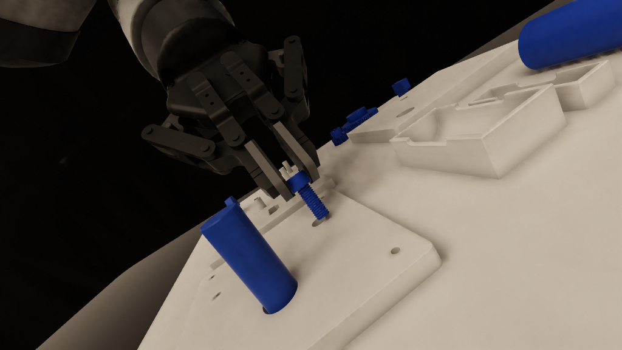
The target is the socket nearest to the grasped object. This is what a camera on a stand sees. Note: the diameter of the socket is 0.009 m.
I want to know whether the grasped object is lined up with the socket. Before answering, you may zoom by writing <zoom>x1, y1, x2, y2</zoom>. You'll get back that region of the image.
<zoom>260, 160, 360, 260</zoom>
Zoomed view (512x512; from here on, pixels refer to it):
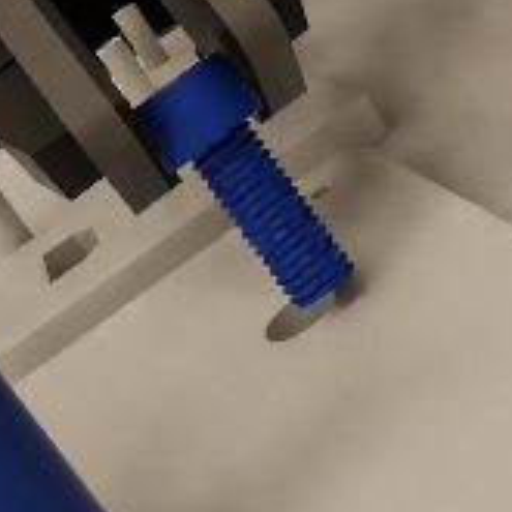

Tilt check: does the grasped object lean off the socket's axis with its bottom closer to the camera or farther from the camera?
Closer

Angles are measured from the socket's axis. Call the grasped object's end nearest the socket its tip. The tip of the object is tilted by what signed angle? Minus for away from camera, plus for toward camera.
+13°

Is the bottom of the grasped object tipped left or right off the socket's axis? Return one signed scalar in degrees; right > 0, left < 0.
2

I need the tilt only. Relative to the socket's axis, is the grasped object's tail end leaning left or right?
Left

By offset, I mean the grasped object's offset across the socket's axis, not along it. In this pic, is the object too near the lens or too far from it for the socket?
Too near

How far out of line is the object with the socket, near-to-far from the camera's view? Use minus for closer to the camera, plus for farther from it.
-3.8 mm
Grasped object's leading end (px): (324, 287)
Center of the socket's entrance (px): (299, 313)
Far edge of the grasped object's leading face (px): (320, 282)
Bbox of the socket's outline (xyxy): [265, 287, 333, 340]
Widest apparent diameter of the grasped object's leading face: 75 px
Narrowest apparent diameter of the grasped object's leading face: 13 px
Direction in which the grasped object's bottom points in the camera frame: [0.59, 0.81, 0.01]
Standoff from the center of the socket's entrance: 2.4 mm
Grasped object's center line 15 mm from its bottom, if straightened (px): (252, 179)
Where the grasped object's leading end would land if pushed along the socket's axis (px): (336, 304)
